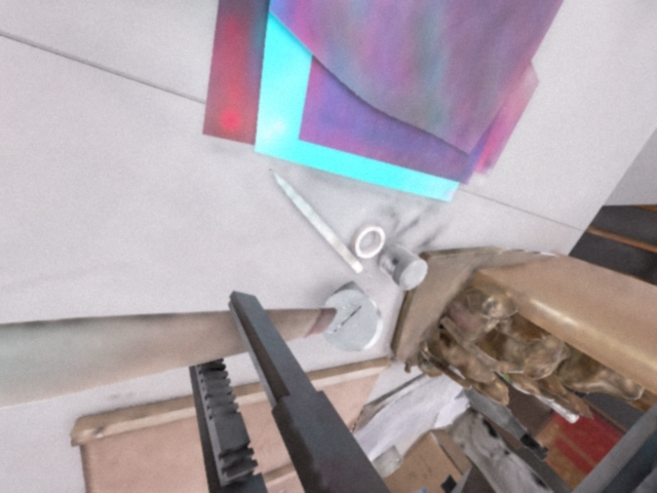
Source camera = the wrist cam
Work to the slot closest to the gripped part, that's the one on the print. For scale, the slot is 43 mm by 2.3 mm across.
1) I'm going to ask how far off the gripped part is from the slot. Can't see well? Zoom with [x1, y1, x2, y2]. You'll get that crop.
[230, 250, 390, 410]
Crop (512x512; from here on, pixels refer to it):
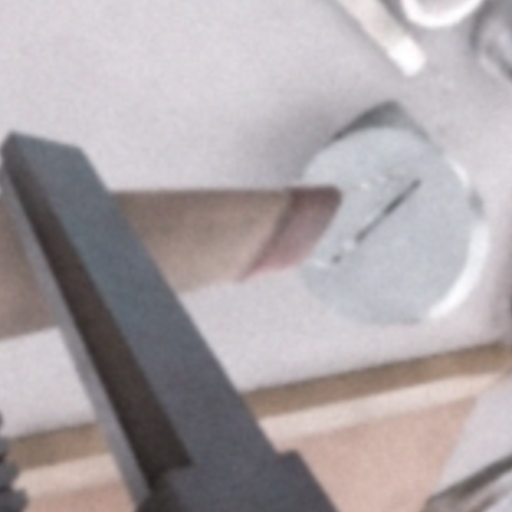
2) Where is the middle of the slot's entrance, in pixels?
(376, 222)
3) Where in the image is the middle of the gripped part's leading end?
(370, 218)
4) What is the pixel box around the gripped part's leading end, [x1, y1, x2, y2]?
[334, 168, 406, 267]
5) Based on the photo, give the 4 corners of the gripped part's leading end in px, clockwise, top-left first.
(404, 168), (406, 170), (336, 267), (334, 265)
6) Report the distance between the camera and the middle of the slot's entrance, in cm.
28.5 cm
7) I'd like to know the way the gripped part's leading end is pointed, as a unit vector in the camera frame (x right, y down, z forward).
[0.42, 0.22, 0.88]
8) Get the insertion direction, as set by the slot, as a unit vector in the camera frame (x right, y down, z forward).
[0.35, 0.36, 0.87]
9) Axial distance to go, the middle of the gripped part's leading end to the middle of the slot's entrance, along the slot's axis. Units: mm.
Can't tell exactly from this far: about 6 to 35 mm. A closer look would help.
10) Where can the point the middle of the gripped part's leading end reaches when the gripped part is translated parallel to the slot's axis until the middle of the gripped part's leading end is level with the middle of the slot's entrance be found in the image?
(385, 223)
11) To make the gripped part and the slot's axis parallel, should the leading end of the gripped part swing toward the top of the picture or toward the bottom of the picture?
down
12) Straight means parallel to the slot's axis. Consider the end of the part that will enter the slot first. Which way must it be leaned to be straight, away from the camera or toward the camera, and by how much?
Away from the camera, 2°
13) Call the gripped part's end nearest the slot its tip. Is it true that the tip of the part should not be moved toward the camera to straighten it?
Yes
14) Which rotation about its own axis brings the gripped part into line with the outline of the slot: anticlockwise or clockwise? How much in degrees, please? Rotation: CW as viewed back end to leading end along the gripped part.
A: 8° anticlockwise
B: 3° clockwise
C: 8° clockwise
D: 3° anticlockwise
C
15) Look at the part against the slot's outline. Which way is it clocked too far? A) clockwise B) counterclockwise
B
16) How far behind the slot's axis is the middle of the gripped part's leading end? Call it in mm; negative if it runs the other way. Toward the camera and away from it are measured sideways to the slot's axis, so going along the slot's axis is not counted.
-3
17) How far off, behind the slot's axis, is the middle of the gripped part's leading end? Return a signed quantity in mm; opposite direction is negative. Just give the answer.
-3
